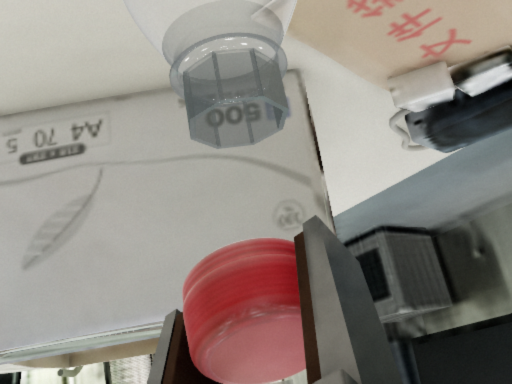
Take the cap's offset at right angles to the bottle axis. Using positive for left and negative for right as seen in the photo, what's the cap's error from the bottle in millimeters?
+3.9 mm
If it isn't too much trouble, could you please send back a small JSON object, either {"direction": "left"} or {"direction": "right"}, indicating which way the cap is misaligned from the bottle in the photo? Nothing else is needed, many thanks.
{"direction": "left"}
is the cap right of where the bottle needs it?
no
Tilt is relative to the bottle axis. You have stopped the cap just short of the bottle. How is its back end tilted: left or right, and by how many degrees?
Right, 3°
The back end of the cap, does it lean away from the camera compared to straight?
No
